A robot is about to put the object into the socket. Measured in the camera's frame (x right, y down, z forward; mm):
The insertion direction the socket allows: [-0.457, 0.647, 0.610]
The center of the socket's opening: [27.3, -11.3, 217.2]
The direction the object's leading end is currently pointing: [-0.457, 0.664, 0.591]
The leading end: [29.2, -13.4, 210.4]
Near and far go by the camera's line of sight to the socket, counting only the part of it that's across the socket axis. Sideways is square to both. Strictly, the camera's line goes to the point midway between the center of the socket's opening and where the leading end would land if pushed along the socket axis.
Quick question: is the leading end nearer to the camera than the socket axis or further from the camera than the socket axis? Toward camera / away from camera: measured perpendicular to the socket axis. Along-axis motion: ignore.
nearer
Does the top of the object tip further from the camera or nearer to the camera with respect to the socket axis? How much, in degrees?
1° further
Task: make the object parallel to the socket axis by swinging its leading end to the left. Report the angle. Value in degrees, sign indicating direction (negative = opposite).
1
